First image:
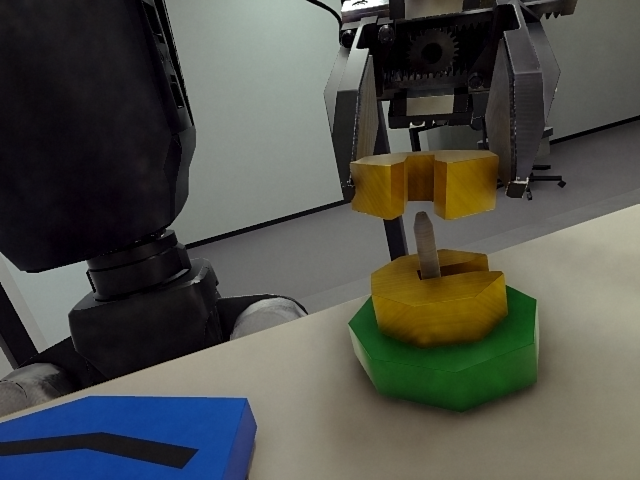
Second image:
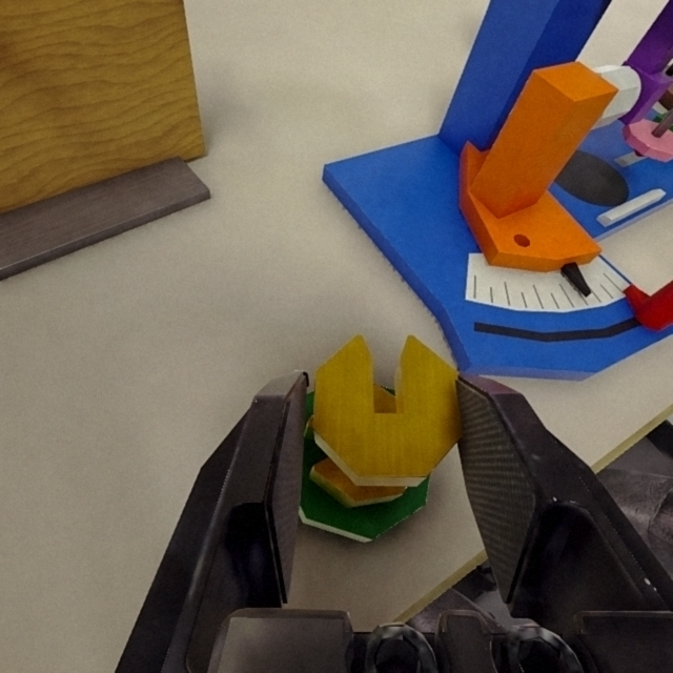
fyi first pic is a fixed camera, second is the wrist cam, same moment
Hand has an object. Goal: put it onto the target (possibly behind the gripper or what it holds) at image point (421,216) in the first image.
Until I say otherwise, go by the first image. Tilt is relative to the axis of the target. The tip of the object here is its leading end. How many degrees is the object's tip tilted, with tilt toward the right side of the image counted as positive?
-9°
